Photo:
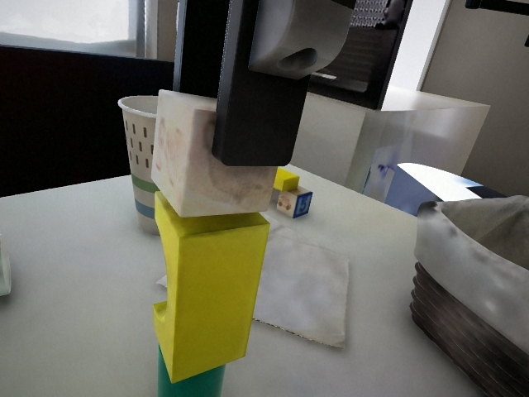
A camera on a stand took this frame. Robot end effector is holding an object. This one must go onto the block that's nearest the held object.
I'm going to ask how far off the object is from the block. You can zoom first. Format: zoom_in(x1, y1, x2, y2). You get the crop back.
zoom_in(100, 80, 360, 340)
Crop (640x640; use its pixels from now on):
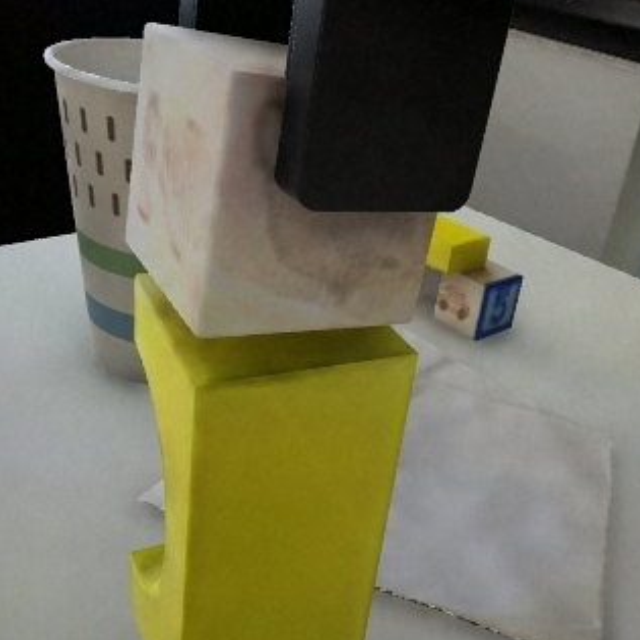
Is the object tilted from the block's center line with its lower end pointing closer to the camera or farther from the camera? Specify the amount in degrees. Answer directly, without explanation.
2.8° closer
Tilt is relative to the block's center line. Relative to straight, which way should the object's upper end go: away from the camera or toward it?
Its upper end should go toward the camera.
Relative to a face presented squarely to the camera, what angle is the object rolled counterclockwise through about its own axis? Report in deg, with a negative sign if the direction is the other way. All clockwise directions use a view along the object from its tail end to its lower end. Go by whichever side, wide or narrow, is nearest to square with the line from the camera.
27.2
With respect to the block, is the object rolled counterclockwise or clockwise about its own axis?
Counterclockwise
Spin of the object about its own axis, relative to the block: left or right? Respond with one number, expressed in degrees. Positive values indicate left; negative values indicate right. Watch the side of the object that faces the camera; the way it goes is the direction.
-2.8
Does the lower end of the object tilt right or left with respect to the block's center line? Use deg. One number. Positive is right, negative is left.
-3.6
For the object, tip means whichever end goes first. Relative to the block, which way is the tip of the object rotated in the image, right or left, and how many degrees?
Left, 3.6 degrees
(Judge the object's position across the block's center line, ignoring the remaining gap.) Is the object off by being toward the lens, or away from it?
Toward the lens, 0.9 mm.
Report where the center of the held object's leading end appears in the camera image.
(265, 283)
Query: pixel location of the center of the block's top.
(272, 312)
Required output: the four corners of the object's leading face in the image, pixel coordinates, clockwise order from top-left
(123, 242), (312, 242), (413, 325), (196, 341)
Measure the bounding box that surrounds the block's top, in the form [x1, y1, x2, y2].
[132, 260, 422, 386]
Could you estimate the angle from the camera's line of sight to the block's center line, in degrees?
62.9
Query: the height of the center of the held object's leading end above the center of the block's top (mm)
4.6
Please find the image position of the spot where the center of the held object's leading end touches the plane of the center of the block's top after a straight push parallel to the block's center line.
(262, 314)
